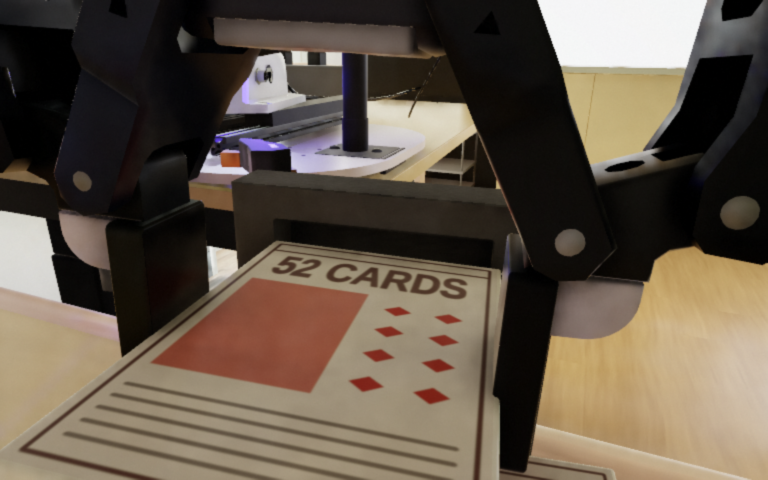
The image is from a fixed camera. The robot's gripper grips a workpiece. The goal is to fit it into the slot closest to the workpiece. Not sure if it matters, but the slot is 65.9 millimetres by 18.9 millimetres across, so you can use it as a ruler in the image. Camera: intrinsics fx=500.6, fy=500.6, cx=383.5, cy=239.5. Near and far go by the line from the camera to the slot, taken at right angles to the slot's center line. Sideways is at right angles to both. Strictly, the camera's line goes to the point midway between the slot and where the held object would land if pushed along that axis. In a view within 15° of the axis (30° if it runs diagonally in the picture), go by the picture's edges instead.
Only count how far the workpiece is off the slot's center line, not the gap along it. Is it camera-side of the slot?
No.

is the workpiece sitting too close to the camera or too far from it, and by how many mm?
too far from the camera, 3 mm

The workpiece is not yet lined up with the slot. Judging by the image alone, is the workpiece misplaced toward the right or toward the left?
Toward the right

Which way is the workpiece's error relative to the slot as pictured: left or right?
Right

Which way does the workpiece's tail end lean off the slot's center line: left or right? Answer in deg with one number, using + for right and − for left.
-1

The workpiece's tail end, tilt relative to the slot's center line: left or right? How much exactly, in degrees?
left, 1 degree

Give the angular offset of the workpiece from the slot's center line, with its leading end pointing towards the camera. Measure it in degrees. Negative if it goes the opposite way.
-1

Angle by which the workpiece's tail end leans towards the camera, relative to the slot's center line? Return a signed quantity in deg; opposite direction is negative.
1

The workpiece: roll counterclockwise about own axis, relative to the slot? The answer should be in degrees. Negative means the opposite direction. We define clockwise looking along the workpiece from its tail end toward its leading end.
-1
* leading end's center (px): [381, 282]
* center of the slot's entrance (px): [378, 258]
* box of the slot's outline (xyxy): [272, 218, 494, 300]
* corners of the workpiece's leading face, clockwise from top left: [275, 239], [501, 268], [493, 328], [276, 295]
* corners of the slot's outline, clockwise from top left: [272, 218], [494, 240], [487, 300], [275, 274]
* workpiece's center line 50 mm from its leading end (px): [324, 384]
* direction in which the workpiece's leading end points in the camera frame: [0.22, -0.32, 0.92]
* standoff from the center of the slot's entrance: 6 mm
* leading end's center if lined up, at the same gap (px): [373, 266]
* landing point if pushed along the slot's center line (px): [386, 274]
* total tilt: 1 degree
